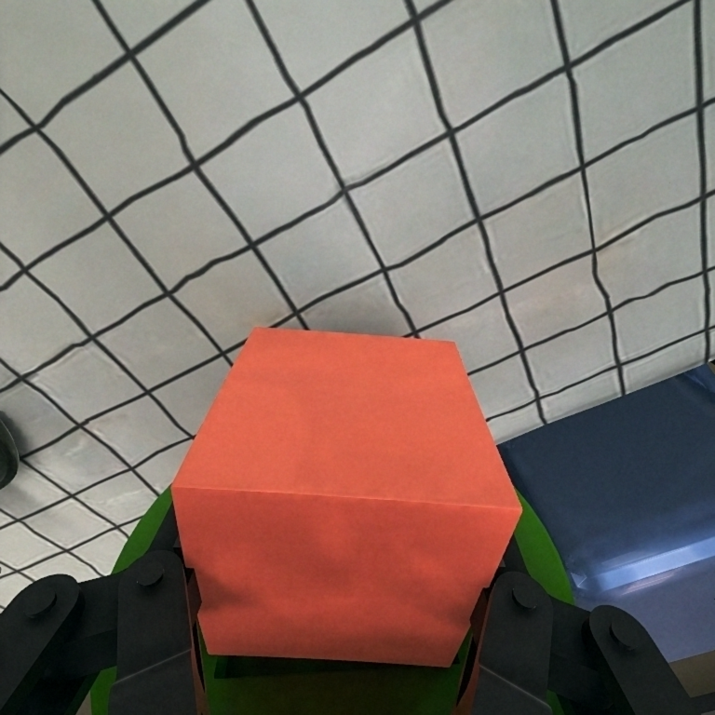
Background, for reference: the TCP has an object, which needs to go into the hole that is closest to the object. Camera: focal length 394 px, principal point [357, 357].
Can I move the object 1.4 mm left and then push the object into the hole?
Not yet. That move goes the wrong way. Tilt the object's back end 3° left, pivoting on its leading end. Turn it 4° counterclockwise, as seen from its back end. Shift the object 1.4 mm right. Then guide it straight in.
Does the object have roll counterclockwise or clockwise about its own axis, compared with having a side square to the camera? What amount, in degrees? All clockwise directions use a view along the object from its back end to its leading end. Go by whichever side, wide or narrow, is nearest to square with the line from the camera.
counterclockwise, 1°
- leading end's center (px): [337, 547]
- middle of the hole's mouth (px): [341, 548]
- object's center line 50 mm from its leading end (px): [346, 443]
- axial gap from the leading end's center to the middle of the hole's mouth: 2.1 mm
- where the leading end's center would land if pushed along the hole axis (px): [337, 550]
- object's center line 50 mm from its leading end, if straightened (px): [336, 444]
